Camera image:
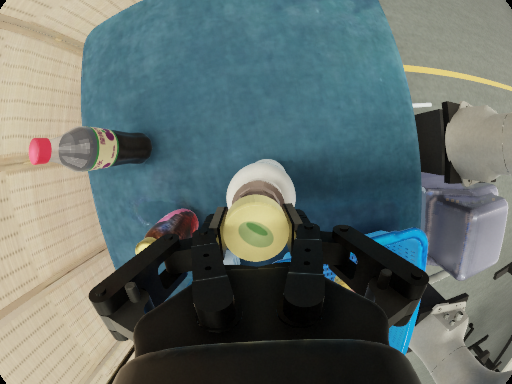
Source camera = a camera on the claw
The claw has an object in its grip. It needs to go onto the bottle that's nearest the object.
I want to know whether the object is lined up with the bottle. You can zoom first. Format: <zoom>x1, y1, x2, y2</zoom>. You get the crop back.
<zoom>210, 170, 310, 270</zoom>
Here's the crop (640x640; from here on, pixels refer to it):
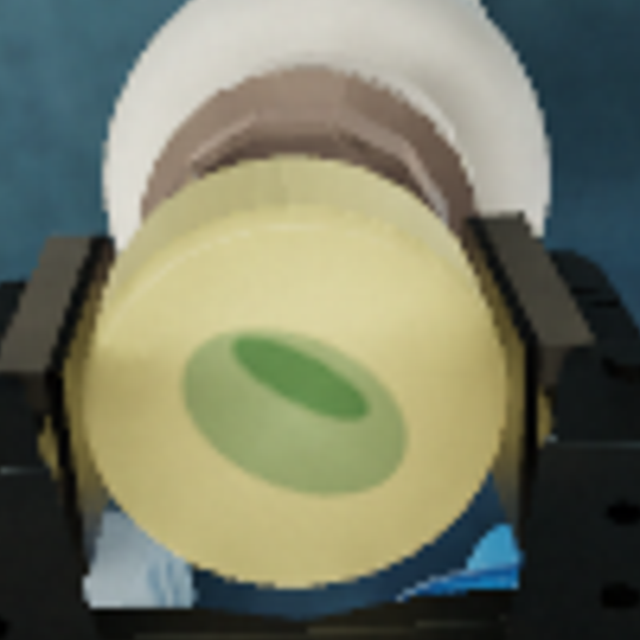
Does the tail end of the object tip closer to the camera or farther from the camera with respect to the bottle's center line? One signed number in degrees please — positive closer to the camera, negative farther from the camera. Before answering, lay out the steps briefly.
Leading end at (291, 336)
10 mm back along its center line: (293, 377)
If it were straight, that would be at (282, 367)
The difference has a component of 6.8 px farther from the camera
At about 9.54 px/mm, that's 6.8 / 9.54 = 0.7 mm
Its tail end leans asin(0.7 / 10) = 4° that way, so its leading end points closer to the camera
=> -4
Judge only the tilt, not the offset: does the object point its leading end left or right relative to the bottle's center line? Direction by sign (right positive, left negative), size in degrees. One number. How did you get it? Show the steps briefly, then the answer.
Leading end at (291, 336)
10 mm back along its center line: (293, 377)
If it were straight, that would be at (282, 367)
The difference has a component of 13.5 px right
At about 10.21 px/mm, that's 13.5 / 10.21 = 1.3 mm
Its tail end leans asin(1.3 / 10) = 7° that way, so its leading end points left
=> -7
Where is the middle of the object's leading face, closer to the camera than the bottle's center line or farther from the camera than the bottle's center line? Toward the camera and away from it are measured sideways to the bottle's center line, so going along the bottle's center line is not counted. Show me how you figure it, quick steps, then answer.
Leading end at (291, 336), bottle at (298, 273)
Gap along the axis ≈ 9.7 mm
Pushed straight on, it lands at (299, 309)
Its miss has a component of 34.5 px farther from the camera
Scale that way ≈ 8.6 px/mm
Offset = 34.5 / 8.6 = 4.0 mm
=> farther
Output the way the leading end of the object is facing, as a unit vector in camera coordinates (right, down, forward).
[-0.02, -0.27, 0.96]
